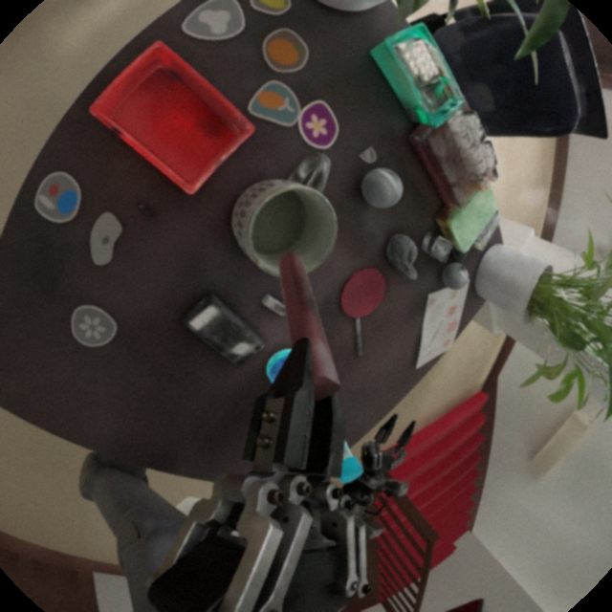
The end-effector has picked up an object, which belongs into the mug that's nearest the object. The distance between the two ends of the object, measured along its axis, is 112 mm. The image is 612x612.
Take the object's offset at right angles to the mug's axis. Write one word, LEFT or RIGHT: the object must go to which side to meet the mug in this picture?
RIGHT
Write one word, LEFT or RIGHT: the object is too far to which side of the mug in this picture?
LEFT
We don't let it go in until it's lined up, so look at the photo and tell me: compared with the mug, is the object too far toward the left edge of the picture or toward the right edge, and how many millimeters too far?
Toward the left edge, 29.7 mm
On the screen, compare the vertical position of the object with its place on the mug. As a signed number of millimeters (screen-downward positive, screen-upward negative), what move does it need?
-2.9 mm
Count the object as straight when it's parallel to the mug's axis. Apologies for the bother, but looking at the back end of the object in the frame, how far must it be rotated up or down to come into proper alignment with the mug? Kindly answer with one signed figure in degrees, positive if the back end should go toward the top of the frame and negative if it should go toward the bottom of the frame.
+8.4°
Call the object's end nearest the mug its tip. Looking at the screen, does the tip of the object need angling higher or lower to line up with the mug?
Lower
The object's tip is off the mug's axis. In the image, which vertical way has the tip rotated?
Up
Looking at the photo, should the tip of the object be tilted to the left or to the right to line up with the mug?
To the left.
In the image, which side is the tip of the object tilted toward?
Right
